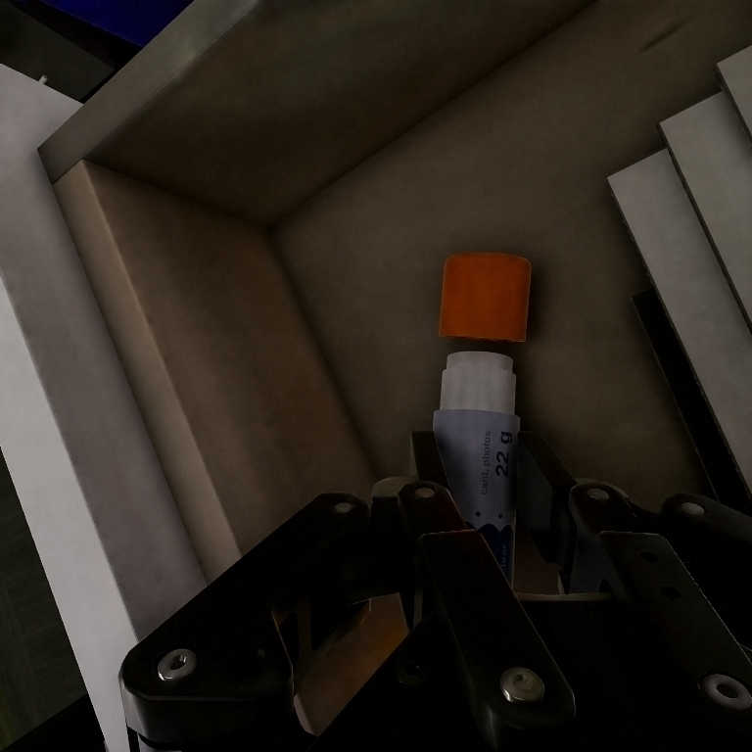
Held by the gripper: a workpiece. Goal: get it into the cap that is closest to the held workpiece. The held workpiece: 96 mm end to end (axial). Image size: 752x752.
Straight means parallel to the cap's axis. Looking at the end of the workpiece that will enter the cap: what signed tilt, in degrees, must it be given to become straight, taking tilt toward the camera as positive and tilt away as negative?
14.4°

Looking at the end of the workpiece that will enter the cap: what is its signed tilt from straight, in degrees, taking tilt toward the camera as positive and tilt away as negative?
-14.4°

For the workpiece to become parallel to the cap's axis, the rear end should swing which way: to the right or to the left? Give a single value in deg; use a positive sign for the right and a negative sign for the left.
-1.4

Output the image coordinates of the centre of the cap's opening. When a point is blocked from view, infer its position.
[481, 338]

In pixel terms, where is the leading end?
[479, 359]

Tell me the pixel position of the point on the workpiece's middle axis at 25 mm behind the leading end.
[475, 437]

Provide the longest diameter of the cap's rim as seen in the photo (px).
77

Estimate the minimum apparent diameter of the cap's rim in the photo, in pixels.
2

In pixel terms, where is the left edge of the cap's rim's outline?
[443, 336]

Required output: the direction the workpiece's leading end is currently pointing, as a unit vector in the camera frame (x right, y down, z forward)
[0.09, -0.98, 0.19]

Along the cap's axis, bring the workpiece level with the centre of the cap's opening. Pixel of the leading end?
[481, 338]
